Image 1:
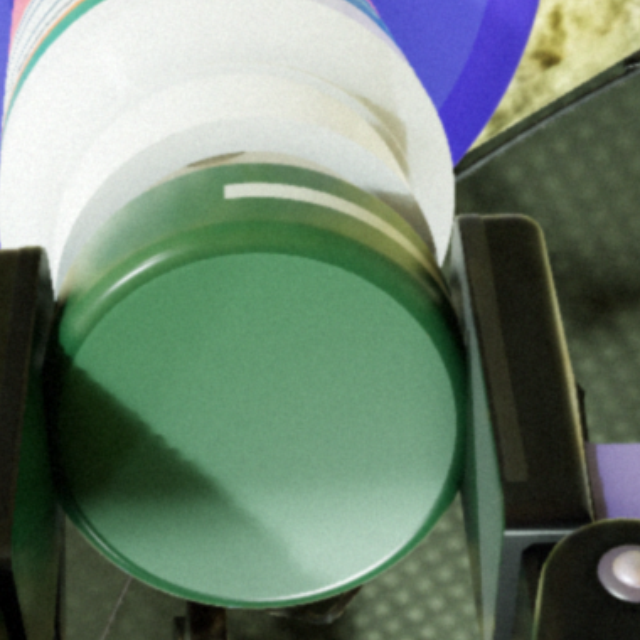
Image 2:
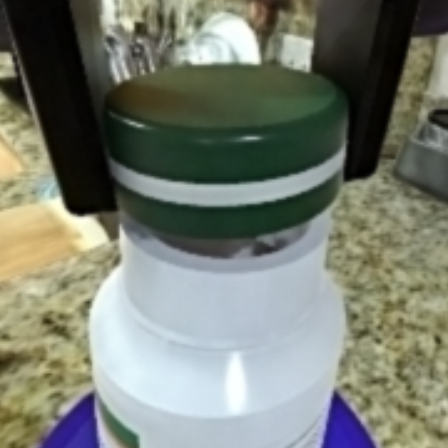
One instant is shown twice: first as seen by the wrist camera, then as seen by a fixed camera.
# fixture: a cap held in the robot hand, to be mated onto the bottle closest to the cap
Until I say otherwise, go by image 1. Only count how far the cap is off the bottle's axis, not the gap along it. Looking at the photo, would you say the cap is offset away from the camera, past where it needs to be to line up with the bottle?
Yes

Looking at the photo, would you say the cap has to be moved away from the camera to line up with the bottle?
No

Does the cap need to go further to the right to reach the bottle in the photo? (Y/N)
Y

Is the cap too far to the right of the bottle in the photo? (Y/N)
N

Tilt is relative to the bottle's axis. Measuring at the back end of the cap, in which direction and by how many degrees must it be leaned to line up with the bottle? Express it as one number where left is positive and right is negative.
-5°
